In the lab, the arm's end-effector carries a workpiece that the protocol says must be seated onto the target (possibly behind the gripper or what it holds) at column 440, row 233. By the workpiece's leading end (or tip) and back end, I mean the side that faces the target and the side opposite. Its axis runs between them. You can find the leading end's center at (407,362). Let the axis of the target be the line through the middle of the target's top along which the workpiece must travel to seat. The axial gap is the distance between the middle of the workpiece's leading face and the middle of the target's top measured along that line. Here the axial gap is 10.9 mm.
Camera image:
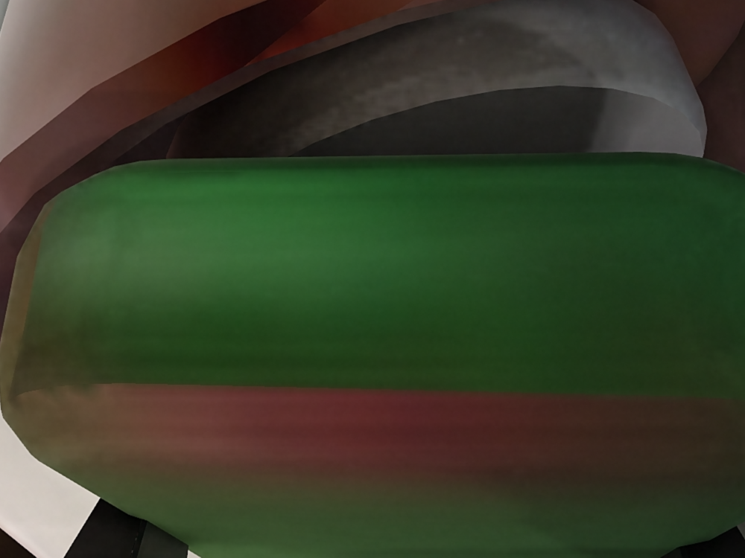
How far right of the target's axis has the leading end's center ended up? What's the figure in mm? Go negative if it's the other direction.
-6
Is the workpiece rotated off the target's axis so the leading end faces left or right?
Right
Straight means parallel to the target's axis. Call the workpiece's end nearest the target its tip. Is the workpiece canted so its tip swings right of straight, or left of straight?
Right
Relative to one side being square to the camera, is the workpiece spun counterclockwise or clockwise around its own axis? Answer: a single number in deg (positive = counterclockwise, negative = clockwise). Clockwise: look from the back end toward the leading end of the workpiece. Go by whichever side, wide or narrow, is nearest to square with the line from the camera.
+1
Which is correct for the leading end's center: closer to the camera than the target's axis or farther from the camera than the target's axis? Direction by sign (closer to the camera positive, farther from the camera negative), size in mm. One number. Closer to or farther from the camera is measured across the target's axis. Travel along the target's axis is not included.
0
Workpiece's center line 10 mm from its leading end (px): (407,481)
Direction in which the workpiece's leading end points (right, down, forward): [0.06, -0.89, 0.45]
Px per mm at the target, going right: 11.2
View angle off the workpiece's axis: 73°
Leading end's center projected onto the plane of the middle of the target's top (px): (380,248)
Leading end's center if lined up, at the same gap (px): (471,347)
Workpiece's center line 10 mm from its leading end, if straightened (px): (435,479)
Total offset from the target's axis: 6 mm
